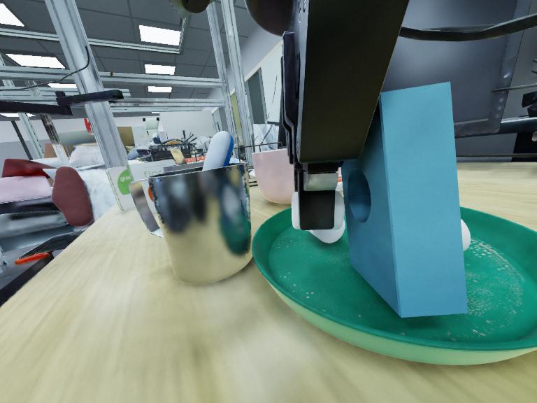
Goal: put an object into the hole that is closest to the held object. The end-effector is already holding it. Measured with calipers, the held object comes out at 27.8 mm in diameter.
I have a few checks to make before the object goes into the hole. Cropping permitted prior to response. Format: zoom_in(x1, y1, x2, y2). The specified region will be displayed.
zoom_in(260, 150, 410, 300)
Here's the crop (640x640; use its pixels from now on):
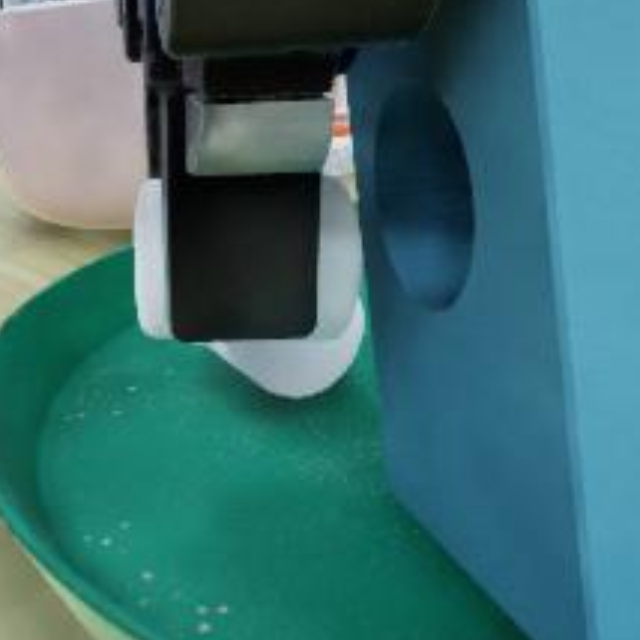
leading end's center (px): (335, 257)
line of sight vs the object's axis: 71°
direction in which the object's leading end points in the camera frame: [1.00, 0.00, -0.03]

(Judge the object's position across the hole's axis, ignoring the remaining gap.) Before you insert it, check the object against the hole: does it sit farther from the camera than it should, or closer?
Farther
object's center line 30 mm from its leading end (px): (155, 257)

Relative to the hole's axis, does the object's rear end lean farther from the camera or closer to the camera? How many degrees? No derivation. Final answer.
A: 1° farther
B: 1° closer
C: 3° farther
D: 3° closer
D

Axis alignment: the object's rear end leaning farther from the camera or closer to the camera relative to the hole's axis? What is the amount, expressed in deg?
closer, 3°
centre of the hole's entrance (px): (417, 195)
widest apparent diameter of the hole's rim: 235 px
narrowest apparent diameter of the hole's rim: 97 px
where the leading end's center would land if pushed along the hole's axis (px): (361, 254)

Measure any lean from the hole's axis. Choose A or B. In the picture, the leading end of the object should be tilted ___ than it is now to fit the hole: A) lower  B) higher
B

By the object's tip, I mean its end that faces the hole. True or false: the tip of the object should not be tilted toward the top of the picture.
False

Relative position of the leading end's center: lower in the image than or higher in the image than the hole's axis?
lower

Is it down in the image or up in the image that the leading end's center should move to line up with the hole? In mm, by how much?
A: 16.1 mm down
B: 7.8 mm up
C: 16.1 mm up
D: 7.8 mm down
B
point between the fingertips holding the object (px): (217, 295)
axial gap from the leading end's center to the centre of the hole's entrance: 4.3 mm
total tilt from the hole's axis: 7°
